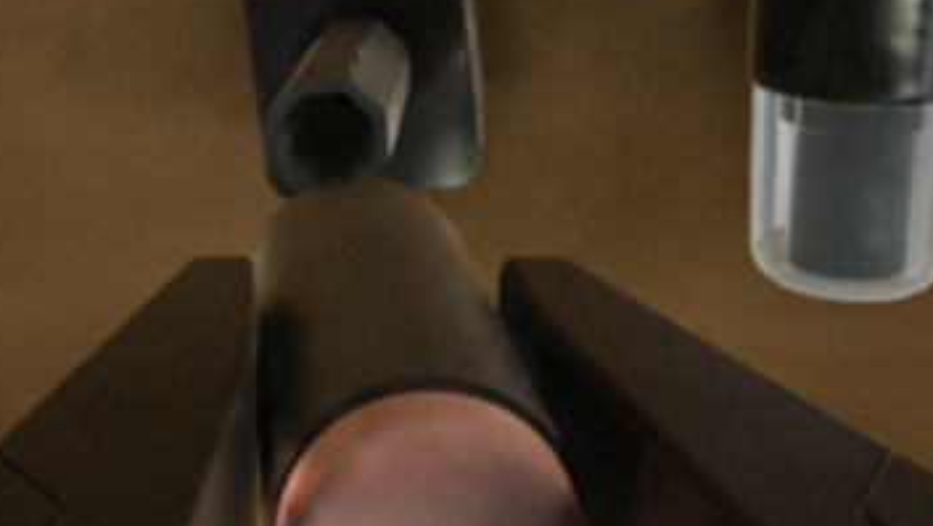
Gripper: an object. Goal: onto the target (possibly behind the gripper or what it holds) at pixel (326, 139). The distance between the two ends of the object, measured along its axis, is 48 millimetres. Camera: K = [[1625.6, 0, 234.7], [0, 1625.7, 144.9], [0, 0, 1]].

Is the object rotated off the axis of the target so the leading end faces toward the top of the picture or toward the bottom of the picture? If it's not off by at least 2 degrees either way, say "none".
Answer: none
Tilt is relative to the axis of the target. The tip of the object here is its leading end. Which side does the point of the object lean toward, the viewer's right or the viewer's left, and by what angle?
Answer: The viewer's left, 9°
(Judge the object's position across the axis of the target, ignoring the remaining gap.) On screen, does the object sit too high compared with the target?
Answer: No
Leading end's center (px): [358, 285]
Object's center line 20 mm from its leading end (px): [382, 375]
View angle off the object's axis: 17 degrees
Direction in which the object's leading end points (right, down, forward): [-0.01, -0.21, 0.98]
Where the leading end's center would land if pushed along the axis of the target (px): [387, 172]
